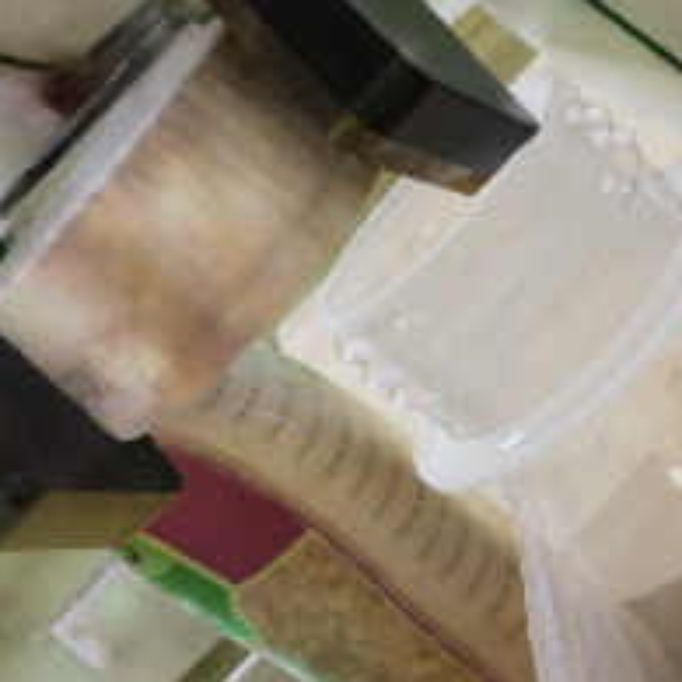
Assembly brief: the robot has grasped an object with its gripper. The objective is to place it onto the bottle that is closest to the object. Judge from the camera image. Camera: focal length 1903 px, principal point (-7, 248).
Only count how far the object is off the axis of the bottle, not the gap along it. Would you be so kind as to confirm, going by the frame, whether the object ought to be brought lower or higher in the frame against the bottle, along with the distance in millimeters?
Higher, 13 mm

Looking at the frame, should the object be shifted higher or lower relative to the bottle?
Higher
